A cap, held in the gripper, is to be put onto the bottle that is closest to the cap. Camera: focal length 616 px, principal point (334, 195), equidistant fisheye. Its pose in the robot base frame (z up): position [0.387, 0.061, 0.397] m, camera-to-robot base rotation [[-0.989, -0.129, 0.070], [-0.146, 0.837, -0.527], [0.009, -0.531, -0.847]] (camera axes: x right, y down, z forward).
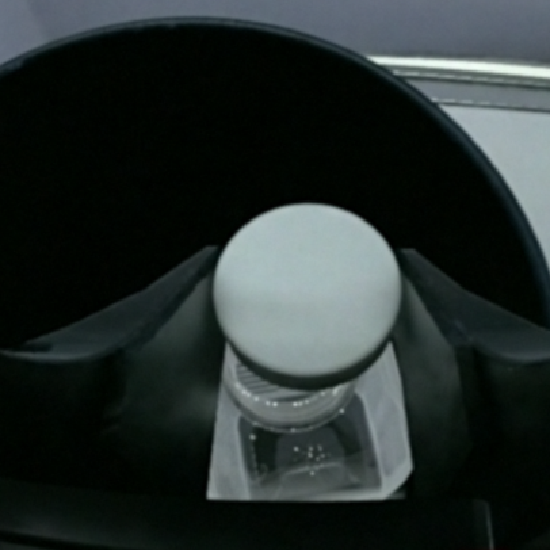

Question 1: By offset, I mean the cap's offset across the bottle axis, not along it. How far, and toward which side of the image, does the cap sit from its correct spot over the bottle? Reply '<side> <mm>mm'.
right 6.9mm

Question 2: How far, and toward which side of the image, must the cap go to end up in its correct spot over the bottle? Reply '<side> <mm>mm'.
left 6.9mm

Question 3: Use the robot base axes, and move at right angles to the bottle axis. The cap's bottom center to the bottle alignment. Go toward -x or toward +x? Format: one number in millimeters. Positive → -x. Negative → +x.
-6.9

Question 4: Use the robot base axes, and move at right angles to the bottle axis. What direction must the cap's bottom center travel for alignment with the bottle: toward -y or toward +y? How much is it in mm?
+y, 1.1 mm

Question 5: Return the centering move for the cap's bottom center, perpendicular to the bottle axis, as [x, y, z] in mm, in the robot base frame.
[6.9, 1.1, 0.0]

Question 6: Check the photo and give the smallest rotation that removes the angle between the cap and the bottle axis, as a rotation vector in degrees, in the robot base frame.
[0, 0, 0]
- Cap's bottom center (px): (308, 305)
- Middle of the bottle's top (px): (285, 343)
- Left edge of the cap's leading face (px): (220, 317)
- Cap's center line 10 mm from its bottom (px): (307, 287)
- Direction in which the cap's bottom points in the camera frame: [-0.01, 0.53, 0.85]
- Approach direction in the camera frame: [-0.01, 0.53, 0.85]
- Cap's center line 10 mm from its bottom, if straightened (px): (307, 287)
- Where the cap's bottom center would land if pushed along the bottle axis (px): (311, 343)
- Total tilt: 0 degrees
